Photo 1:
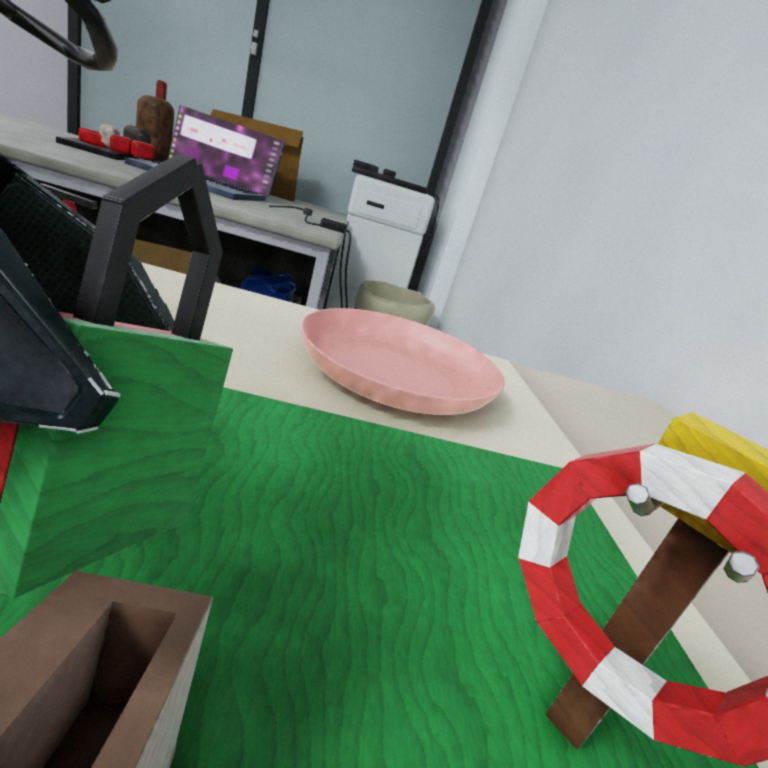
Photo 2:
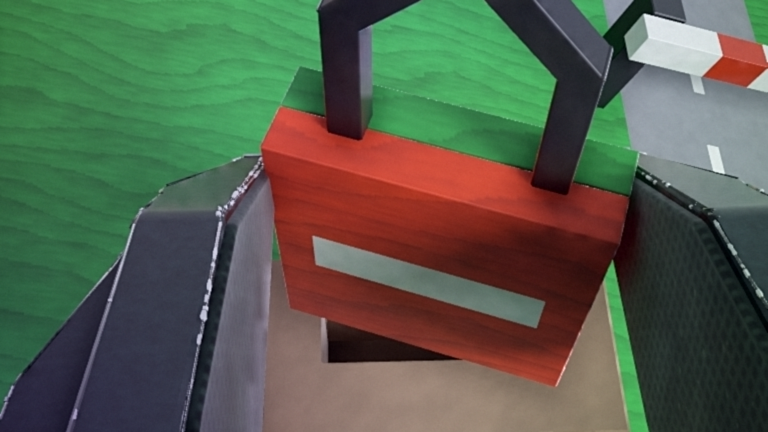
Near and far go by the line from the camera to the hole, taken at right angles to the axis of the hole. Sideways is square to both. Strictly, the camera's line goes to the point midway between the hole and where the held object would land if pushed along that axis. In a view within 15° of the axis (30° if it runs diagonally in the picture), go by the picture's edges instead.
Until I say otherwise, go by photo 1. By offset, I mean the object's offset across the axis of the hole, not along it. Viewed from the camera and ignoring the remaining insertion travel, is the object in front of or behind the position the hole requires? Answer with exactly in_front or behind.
behind

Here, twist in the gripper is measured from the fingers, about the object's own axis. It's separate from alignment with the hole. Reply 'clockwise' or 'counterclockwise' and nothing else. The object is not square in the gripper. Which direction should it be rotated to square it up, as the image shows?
counterclockwise

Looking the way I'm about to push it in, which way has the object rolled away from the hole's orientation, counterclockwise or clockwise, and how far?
Clockwise, 19°.

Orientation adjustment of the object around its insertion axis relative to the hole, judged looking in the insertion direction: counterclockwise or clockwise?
counterclockwise

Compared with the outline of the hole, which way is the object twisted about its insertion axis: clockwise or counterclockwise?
It's twisted clockwise.

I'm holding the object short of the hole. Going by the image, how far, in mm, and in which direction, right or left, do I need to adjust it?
6.2 mm, right

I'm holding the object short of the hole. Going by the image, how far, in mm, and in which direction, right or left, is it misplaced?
6.2 mm, left

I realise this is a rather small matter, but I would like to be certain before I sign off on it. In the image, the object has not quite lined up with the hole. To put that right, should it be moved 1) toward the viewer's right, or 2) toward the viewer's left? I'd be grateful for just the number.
1
